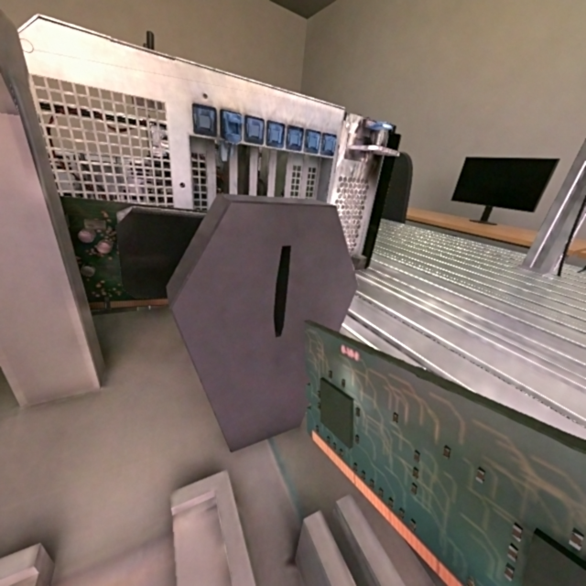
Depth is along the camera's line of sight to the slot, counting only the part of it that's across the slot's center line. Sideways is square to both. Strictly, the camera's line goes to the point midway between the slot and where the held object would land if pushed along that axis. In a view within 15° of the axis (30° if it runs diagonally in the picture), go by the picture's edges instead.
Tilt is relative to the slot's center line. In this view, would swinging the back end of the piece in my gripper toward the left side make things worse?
No
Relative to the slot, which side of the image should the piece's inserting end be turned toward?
Right
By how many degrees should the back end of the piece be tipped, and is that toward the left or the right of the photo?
13°, toward the left.
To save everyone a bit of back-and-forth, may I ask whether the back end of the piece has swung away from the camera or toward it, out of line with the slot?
Toward
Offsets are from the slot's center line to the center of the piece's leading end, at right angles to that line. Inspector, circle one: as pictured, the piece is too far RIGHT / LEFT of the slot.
Left
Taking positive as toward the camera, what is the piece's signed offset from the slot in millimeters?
-6 mm
